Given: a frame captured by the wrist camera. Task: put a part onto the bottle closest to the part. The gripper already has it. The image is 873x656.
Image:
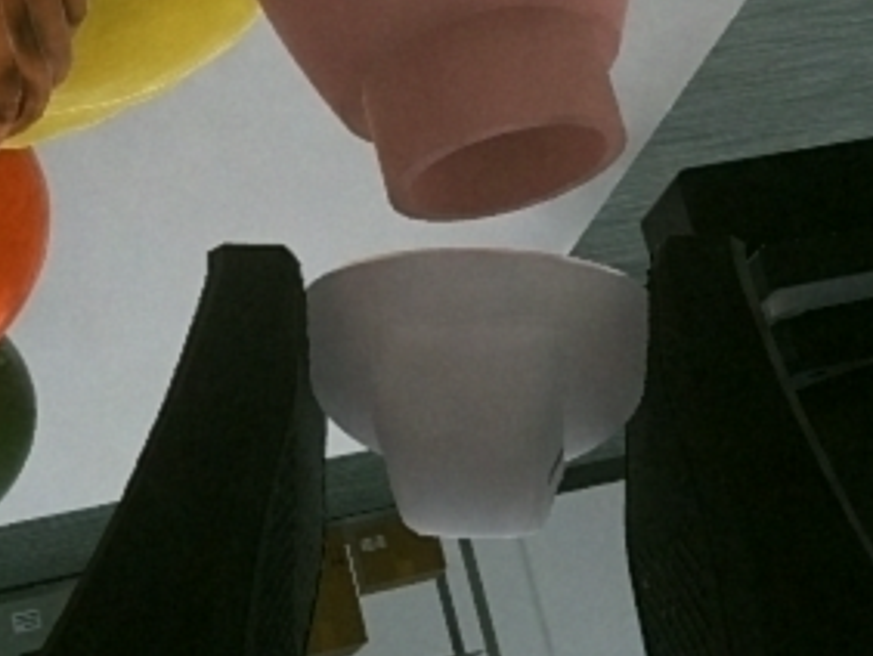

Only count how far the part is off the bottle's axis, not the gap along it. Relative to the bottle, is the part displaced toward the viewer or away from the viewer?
Away from the viewer

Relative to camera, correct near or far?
Near

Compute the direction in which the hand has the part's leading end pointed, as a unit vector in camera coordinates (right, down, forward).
[0.03, -0.97, 0.22]

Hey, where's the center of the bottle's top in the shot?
(509, 171)

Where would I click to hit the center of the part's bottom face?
(479, 294)

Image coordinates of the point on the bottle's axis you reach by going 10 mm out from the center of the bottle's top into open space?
(542, 292)

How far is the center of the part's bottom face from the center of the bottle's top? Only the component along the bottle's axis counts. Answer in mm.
7 mm

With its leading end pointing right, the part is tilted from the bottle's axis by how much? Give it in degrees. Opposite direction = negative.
16

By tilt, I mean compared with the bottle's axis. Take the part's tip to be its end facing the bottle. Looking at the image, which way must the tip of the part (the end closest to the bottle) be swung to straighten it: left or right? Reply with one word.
left

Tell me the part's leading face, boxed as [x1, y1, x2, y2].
[304, 243, 654, 336]

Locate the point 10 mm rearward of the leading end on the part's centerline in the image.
(476, 416)

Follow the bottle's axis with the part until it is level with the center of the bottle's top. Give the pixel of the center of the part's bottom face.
(459, 220)
